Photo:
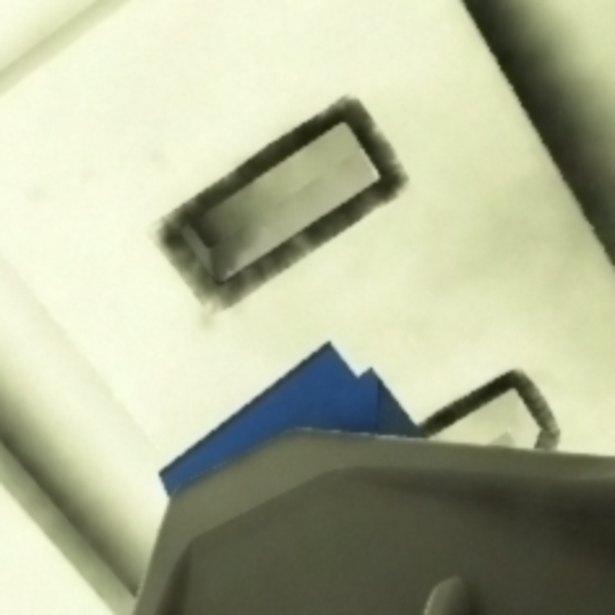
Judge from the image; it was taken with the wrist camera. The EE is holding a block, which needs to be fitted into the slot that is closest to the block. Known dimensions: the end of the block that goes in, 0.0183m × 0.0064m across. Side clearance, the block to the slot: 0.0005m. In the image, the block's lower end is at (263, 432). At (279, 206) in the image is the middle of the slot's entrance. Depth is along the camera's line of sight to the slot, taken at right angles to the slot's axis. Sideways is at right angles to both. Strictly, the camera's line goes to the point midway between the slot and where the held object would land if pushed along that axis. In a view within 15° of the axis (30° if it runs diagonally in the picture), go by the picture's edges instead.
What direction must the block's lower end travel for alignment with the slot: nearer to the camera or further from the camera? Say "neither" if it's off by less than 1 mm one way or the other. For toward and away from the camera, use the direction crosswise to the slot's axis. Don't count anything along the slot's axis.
nearer

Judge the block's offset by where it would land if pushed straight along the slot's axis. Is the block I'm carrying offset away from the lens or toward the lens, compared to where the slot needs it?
It's offset away from the lens.

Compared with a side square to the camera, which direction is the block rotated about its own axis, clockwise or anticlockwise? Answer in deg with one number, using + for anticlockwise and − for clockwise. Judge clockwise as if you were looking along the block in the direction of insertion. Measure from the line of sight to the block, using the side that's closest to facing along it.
9

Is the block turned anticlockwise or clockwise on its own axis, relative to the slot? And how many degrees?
3 degrees anticlockwise

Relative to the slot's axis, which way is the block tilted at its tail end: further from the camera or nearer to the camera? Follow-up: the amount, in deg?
2 degrees nearer

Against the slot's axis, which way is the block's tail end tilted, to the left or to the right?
right

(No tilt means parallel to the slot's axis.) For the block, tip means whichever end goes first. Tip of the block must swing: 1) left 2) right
2

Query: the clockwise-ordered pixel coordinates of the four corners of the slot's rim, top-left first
(177, 231), (344, 119), (383, 180), (218, 288)

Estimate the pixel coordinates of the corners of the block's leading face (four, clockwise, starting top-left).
(157, 472), (328, 340), (369, 392), (200, 521)

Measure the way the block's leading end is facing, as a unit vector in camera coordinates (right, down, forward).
[-0.14, -0.46, 0.88]

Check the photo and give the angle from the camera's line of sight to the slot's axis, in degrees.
22

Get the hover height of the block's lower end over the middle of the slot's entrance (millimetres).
29.7

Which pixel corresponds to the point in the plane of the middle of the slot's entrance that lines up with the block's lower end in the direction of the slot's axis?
(224, 292)
